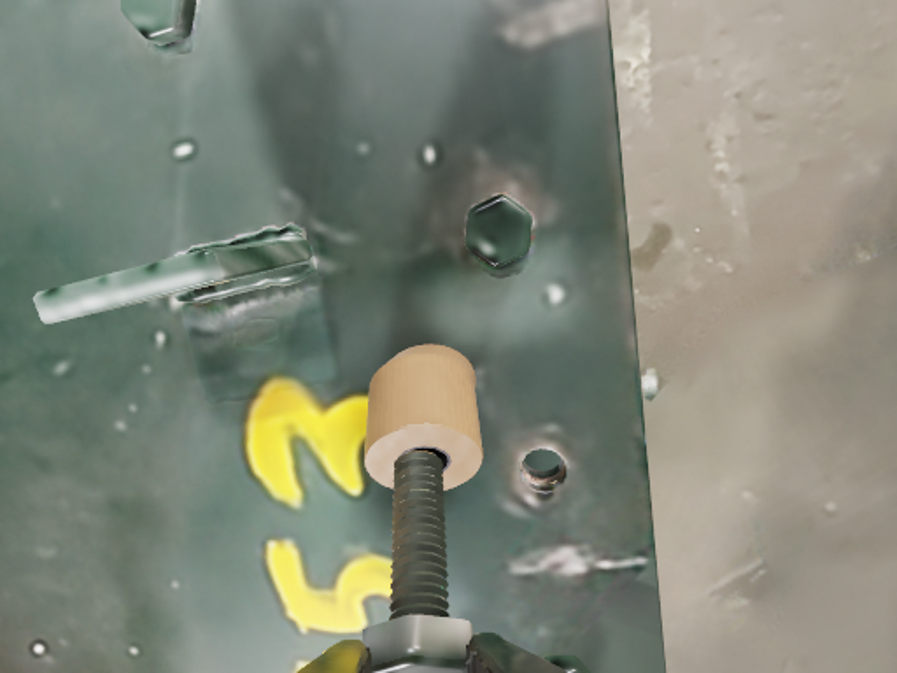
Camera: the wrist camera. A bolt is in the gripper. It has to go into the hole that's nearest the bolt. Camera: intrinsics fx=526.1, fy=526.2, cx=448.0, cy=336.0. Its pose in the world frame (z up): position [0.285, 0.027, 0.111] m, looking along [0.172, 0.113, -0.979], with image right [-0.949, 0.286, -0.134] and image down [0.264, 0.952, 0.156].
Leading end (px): (418,462)
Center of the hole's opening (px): (424,462)
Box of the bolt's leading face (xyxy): [393, 447, 442, 475]
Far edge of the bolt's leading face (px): (418,475)
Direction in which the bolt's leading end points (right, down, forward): [-0.05, -0.69, 0.72]
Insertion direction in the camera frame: [-0.06, -0.68, 0.73]
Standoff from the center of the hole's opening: 11.5 mm
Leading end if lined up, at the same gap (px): (425,508)
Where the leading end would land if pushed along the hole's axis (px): (417,414)

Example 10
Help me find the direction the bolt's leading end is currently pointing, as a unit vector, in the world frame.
[-0.01, -0.59, -0.81]

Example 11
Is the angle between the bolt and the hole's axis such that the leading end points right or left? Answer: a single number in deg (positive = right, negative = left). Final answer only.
+1

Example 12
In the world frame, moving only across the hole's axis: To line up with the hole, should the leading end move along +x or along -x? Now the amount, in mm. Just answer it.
+x, 4.7 mm

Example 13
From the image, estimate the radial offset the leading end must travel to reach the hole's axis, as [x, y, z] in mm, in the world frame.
[4.7, 13.7, -9.8]

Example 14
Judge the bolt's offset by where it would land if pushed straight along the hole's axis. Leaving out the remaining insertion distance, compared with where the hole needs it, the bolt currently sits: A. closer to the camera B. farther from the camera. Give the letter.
A

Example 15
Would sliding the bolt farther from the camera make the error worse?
No
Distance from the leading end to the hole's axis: 17.5 mm
